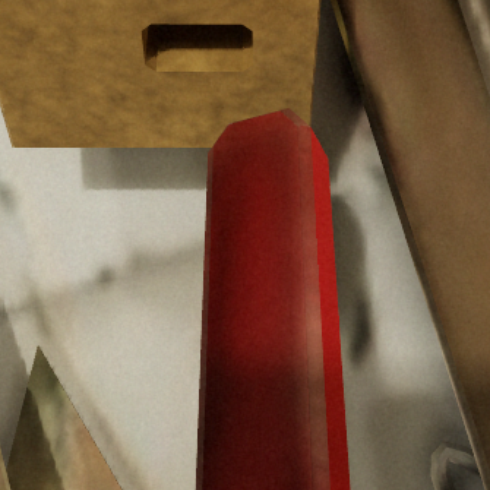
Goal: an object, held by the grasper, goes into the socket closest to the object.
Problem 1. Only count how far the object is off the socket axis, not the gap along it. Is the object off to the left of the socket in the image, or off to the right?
It's off to the right.
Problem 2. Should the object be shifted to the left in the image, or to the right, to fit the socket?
It should be shifted to the left.
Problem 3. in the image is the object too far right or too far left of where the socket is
too far right
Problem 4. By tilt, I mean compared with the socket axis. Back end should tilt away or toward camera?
away
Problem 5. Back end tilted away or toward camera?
toward
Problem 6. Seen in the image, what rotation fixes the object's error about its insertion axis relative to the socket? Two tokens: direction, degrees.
clockwise 22
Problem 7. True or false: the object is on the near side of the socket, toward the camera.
False
